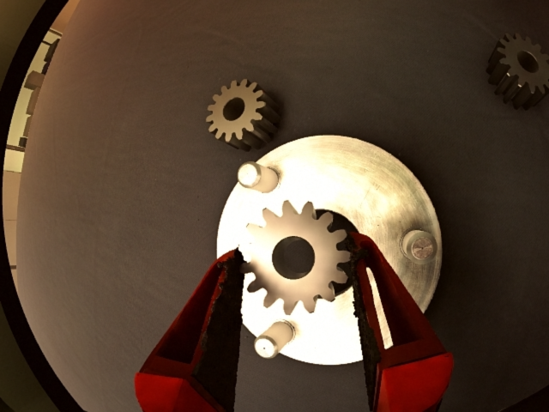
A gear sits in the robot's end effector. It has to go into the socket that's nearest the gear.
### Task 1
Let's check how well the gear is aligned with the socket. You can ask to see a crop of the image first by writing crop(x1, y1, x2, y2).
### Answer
crop(210, 130, 390, 310)
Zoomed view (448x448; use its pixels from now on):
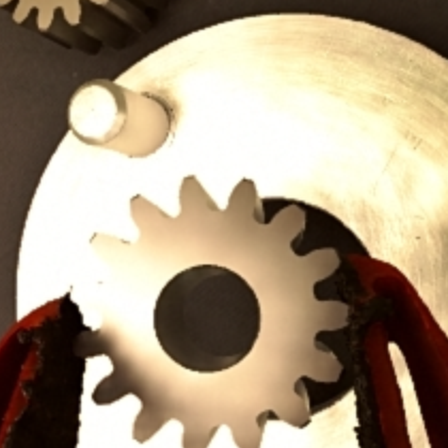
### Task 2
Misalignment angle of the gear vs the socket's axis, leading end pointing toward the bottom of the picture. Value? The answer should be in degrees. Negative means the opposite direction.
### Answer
6
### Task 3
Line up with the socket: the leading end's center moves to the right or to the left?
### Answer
Right
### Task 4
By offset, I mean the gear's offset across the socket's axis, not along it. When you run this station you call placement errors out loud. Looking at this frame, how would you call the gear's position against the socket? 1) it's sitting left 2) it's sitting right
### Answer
1
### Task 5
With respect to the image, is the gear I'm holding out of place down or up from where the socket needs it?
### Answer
up
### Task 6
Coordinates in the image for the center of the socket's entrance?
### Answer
(270, 311)
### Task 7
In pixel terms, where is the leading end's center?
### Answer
(224, 315)
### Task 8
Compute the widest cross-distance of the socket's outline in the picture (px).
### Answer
222 px
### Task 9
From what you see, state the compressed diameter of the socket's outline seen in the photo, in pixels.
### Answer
214 px
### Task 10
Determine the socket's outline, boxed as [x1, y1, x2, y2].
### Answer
[165, 198, 382, 419]
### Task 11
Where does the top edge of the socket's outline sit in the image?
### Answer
(270, 197)
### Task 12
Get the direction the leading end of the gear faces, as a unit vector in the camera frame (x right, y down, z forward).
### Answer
[0.20, 0.16, 0.97]
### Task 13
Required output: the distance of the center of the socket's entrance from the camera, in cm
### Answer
15.1 cm
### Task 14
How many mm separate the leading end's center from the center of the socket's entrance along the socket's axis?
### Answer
Can't tell exactly when looking along the axis: about 24 to 40 mm. A side view would help.
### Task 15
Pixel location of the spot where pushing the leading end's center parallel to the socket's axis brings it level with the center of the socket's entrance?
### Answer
(266, 299)
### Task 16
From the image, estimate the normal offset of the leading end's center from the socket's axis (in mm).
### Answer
2.9 mm
